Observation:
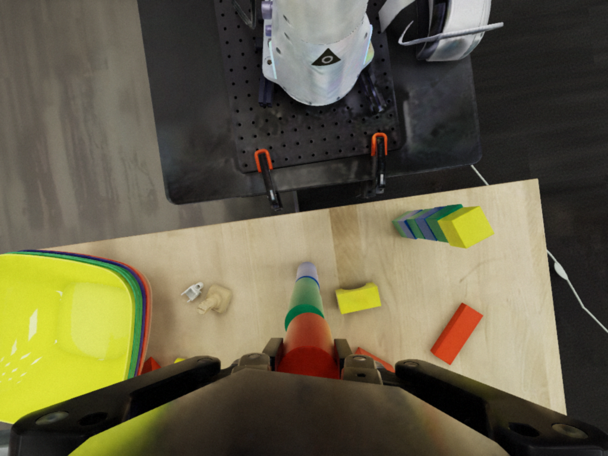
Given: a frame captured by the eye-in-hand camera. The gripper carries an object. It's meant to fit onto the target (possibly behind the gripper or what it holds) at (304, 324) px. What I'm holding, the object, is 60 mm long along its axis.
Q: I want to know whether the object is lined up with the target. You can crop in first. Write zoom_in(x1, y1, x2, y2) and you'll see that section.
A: zoom_in(220, 290, 380, 450)
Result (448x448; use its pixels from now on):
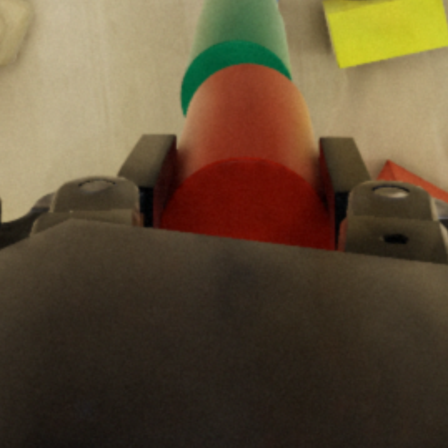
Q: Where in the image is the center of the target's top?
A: (237, 97)
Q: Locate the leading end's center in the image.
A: (248, 125)
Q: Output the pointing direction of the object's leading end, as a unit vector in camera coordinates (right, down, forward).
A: [0.02, 0.04, 1.00]
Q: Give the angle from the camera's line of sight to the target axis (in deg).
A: 20°
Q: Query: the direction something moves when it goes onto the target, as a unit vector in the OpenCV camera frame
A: [0.02, -0.03, 1.00]
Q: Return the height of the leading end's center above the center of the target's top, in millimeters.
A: 16.6 mm
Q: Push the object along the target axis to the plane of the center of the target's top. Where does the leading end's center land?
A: (248, 99)
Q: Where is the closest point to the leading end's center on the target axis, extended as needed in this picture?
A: (236, 123)
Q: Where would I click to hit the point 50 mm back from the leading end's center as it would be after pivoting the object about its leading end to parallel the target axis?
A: (247, 240)
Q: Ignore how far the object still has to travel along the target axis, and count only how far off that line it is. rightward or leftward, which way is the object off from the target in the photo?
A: rightward
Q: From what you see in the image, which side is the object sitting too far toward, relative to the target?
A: The right
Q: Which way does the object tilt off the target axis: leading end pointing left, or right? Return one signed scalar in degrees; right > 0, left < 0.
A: 0
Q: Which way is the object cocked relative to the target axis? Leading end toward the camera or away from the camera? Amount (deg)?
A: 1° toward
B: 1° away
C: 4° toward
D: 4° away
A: D
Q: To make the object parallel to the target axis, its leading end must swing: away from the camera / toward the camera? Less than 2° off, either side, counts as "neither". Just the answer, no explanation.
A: toward
